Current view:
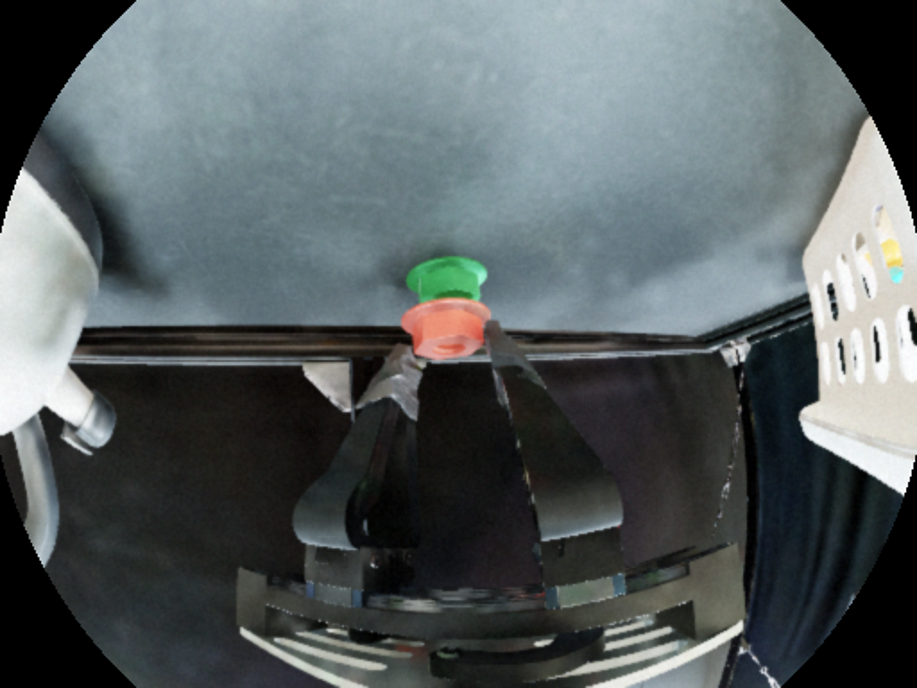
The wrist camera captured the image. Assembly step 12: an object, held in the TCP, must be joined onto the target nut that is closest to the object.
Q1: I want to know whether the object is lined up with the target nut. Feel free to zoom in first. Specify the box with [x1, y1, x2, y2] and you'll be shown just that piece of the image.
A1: [350, 210, 530, 390]
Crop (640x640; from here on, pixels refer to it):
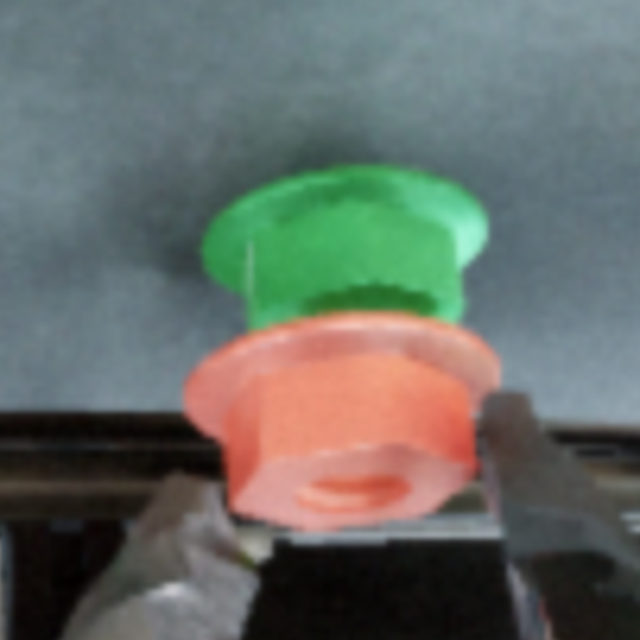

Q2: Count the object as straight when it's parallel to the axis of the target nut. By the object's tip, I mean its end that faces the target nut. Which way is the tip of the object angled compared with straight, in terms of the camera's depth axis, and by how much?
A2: Away from the camera, 5°

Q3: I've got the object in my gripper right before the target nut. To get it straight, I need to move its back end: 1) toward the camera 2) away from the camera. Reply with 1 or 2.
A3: 2

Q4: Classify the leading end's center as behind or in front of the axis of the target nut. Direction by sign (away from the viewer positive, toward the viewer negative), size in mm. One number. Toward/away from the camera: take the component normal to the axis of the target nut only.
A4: -6

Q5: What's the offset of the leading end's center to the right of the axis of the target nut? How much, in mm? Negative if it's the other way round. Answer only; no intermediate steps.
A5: -2

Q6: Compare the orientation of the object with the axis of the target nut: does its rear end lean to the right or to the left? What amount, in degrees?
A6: 0 degrees
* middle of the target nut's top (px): (354, 333)
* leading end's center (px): (341, 383)
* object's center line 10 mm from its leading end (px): (350, 468)
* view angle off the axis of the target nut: 68 degrees
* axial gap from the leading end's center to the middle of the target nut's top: 8 mm
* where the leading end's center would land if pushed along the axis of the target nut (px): (334, 313)
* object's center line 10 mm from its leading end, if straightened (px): (351, 471)
